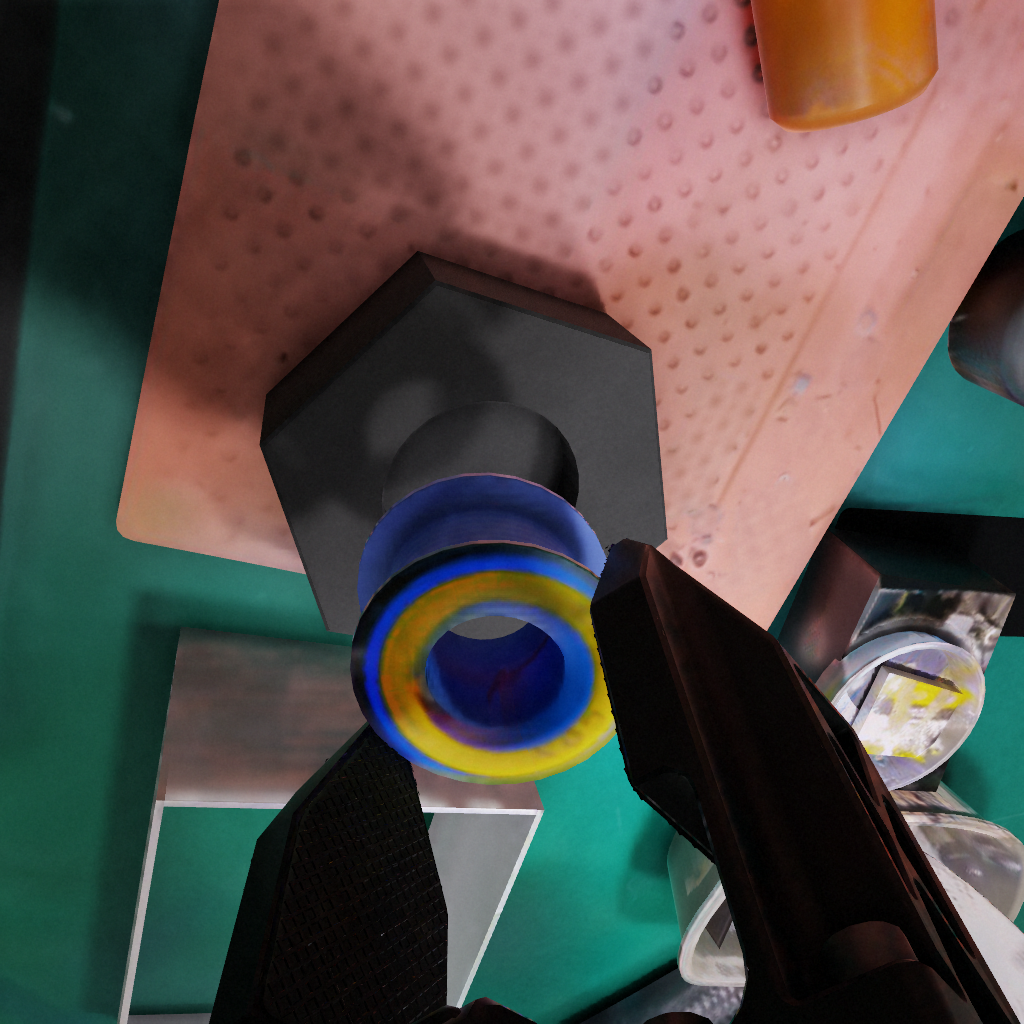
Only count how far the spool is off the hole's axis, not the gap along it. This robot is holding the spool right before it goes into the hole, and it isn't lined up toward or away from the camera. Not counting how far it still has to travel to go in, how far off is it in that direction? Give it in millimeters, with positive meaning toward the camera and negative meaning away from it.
+5.8 mm
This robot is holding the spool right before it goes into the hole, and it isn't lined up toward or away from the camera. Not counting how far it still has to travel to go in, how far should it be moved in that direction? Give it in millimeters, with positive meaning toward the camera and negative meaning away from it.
-5.8 mm
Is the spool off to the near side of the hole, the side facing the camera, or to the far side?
near
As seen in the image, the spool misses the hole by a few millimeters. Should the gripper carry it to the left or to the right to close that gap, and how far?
To the right, 6.0 mm
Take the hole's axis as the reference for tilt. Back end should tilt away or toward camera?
away
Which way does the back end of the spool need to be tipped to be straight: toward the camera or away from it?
The back end needs to be tipped away from the camera.
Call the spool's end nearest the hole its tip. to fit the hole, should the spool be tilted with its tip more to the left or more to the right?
left
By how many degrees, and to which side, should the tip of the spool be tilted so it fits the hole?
12° to the left
